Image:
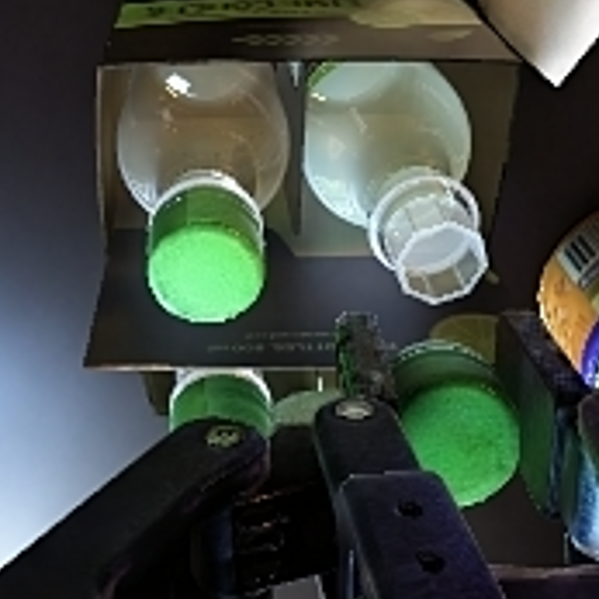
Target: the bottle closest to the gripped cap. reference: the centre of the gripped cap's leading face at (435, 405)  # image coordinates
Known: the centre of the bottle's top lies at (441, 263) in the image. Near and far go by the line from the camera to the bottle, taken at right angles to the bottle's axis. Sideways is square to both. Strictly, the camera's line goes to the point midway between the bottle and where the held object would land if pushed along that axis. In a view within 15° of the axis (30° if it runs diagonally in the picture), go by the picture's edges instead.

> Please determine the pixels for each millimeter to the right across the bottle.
4.6
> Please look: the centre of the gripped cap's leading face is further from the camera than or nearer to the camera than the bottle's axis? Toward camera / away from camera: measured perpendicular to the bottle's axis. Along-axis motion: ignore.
further
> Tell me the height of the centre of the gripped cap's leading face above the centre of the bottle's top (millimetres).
37 mm
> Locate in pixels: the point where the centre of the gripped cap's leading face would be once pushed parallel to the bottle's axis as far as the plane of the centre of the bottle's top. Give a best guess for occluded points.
(397, 303)
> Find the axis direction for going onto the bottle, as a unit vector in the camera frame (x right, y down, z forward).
[-0.08, -0.49, 0.87]
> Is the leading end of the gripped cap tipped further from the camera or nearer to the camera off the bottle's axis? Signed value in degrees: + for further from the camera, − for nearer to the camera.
17
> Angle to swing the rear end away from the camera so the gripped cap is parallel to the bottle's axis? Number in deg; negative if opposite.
17
